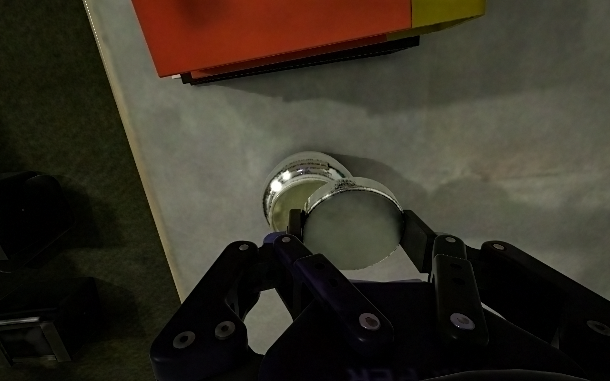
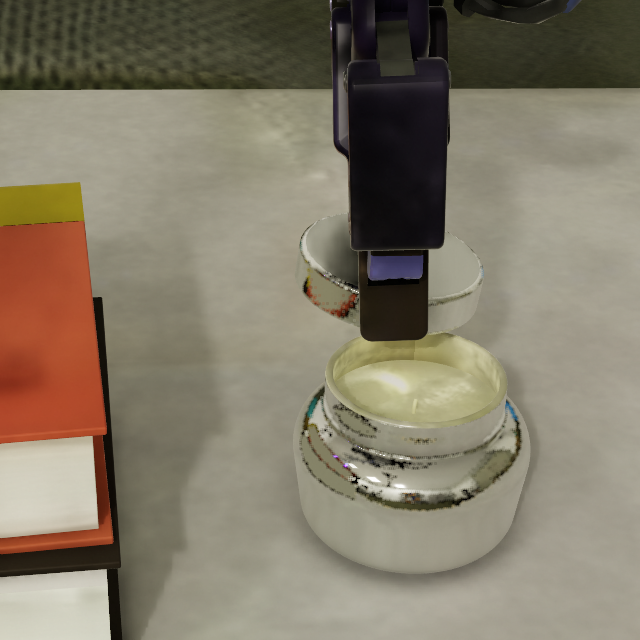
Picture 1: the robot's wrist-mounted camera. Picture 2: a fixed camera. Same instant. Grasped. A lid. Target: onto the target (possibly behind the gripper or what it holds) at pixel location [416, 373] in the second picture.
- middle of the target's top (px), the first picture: x=311, y=219
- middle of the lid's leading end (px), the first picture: x=349, y=220
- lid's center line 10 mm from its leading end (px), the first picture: x=352, y=230
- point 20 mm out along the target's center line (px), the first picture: x=312, y=234
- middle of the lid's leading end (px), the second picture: x=385, y=287
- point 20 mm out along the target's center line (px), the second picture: x=420, y=322
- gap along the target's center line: 19.6 mm
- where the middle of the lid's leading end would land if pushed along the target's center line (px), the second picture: x=383, y=336
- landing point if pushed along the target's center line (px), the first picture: x=344, y=207
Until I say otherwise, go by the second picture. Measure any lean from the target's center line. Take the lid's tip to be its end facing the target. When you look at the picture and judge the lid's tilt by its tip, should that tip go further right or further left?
The tip should go further right.
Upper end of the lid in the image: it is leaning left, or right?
right
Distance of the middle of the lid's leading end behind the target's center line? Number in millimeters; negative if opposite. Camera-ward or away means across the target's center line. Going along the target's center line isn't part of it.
22.8
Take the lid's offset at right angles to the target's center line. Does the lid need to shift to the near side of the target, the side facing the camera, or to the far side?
near
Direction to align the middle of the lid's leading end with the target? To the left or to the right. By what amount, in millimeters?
12.2 mm right
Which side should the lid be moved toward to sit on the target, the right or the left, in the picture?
right
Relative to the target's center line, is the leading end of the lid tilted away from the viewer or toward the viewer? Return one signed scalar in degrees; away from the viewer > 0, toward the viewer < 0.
-1
